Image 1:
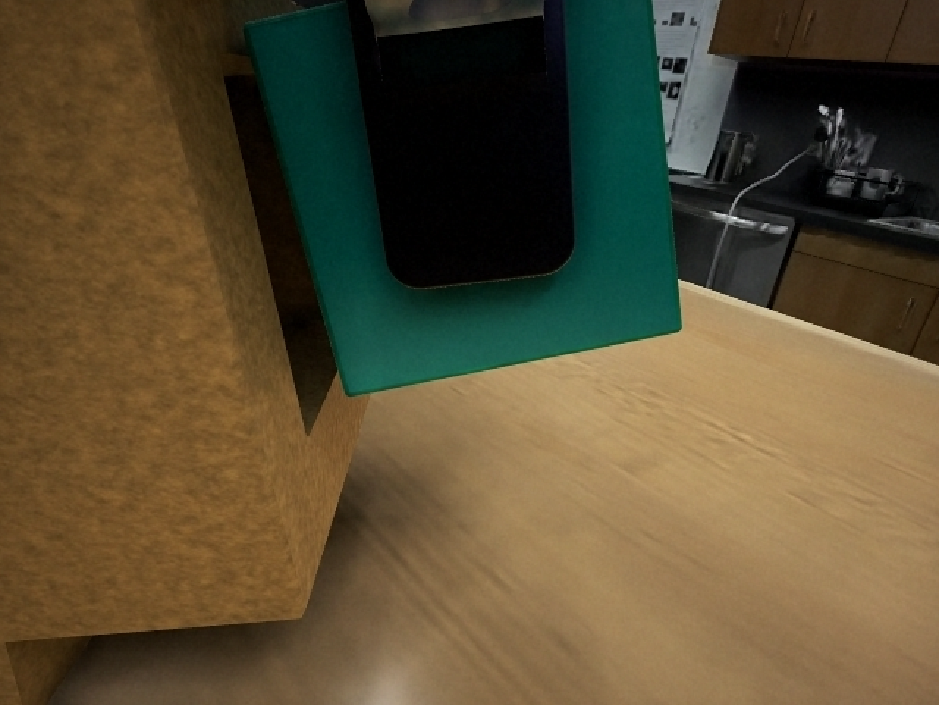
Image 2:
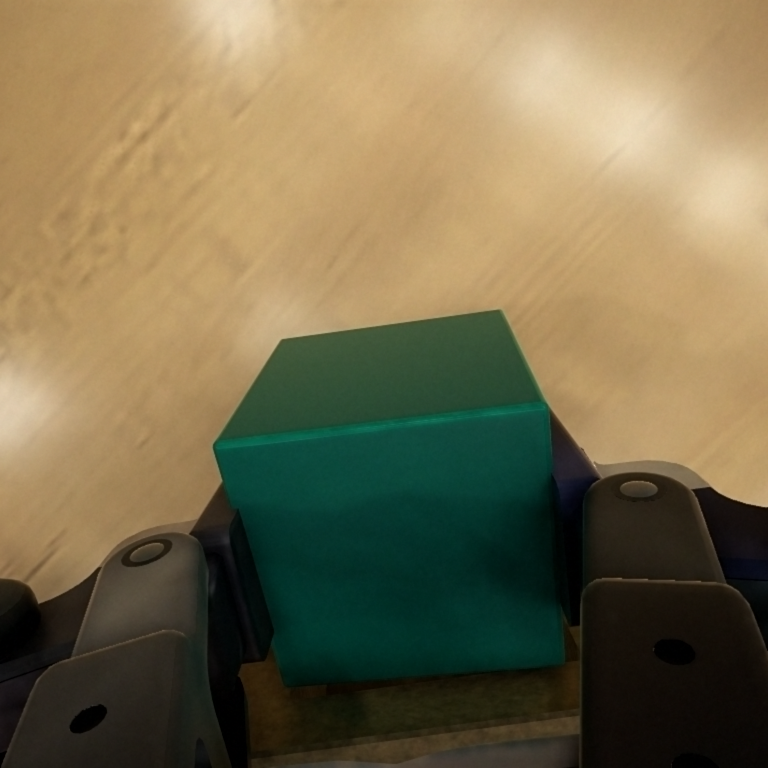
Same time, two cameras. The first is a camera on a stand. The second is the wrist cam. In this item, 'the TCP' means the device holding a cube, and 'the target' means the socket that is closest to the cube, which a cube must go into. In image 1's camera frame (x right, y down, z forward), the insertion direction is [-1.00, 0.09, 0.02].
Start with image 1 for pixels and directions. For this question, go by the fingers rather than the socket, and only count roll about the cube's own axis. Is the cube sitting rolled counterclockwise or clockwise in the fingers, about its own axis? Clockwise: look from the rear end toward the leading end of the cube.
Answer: Clockwise
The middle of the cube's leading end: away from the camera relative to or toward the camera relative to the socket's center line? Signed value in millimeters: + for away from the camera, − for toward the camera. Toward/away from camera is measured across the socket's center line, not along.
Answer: -0.2
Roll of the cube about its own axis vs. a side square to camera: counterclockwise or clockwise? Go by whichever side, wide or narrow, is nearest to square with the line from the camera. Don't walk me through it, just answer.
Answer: Counterclockwise
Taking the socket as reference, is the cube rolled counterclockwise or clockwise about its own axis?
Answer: Clockwise
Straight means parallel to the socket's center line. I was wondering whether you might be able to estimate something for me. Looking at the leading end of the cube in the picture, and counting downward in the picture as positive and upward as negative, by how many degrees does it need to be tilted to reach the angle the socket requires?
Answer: -6°
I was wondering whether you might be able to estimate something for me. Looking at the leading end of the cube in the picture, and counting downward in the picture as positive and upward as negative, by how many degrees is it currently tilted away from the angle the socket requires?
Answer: +6°
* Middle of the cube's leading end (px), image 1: (332, 213)
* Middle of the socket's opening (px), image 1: (312, 229)
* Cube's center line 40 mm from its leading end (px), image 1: (588, 160)
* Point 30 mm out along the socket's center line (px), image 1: (504, 211)
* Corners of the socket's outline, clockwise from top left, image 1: (216, 48), (317, 68), (360, 319), (307, 439)
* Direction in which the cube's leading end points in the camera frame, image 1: [-0.98, 0.19, 0.04]
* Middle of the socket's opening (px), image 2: (422, 590)
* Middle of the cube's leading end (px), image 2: (420, 581)
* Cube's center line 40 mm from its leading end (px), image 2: (389, 389)
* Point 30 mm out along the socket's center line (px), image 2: (404, 448)
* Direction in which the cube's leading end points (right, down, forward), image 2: [0.15, 0.92, 0.37]
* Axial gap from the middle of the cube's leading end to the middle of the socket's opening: 3.5 mm
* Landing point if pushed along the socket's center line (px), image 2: (422, 597)
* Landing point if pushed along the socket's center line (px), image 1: (310, 215)
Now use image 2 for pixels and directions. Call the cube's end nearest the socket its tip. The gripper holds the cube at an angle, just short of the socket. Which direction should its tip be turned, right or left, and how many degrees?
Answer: Left, 2 degrees
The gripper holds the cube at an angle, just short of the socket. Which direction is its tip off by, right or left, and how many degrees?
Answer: Right, 2 degrees
